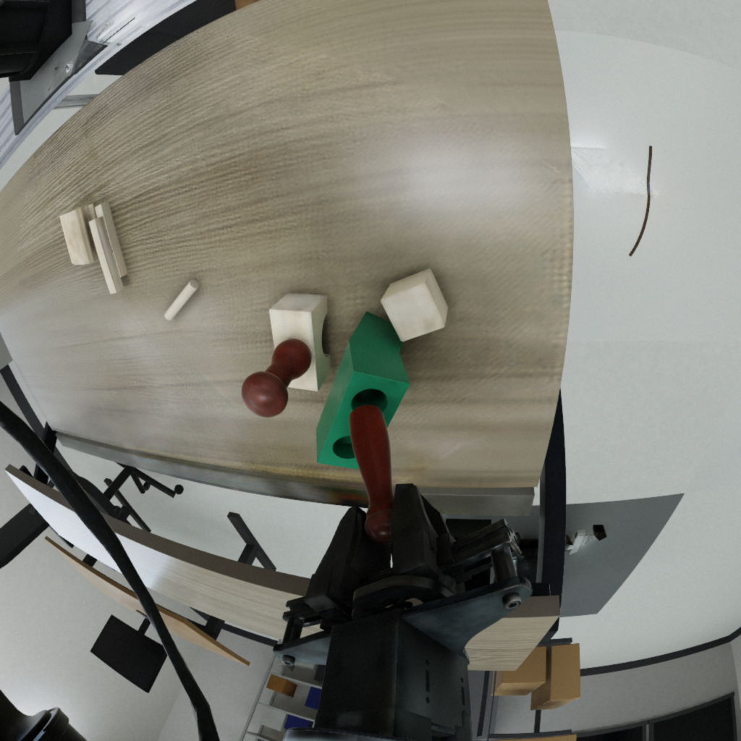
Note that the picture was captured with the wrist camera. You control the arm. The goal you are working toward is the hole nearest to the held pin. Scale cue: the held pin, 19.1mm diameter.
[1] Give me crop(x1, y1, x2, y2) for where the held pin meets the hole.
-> crop(260, 340, 460, 540)
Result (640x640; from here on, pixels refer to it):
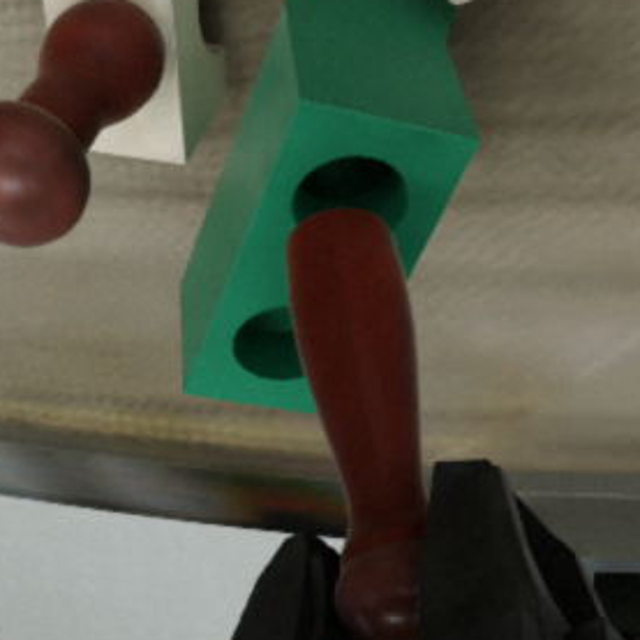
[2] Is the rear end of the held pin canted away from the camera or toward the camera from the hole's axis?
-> Away
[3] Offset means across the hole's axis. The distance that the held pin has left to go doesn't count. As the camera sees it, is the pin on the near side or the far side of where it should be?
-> the far side
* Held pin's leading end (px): (338, 241)
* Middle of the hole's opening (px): (350, 203)
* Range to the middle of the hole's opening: 19.7 cm
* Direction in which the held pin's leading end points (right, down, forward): [-0.15, -0.66, 0.74]
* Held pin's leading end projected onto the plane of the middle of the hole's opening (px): (333, 215)
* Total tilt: 7°
